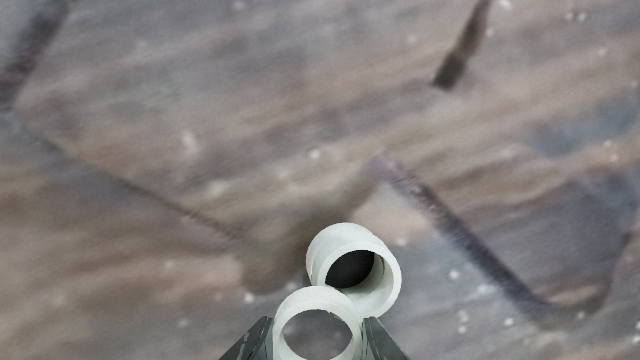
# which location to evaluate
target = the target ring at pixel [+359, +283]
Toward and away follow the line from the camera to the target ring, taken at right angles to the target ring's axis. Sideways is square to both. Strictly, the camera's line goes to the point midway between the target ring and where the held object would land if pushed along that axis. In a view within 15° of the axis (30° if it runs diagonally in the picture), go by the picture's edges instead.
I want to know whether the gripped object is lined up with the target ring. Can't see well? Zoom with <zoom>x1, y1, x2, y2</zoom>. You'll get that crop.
<zoom>170, 70, 460, 360</zoom>
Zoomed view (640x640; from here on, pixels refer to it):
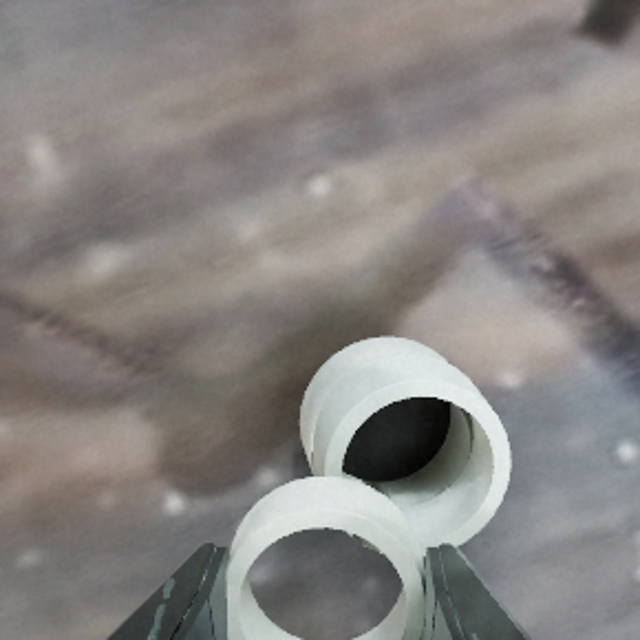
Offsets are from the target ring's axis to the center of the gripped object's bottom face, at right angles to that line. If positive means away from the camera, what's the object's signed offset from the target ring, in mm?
+5 mm
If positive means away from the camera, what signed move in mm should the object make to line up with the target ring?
-5 mm
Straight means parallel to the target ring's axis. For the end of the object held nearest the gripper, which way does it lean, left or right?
left
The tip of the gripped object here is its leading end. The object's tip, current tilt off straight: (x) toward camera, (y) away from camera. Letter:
y
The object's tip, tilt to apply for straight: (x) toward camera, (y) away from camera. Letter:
x
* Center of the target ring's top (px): (418, 470)
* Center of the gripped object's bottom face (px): (326, 568)
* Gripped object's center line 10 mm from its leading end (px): (322, 606)
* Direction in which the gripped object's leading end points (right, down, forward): [0.03, -0.16, 0.99]
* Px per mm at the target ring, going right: 9.0
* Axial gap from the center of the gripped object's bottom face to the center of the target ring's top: 0.003 m
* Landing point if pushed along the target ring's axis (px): (322, 556)
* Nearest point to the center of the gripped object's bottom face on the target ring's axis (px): (423, 481)
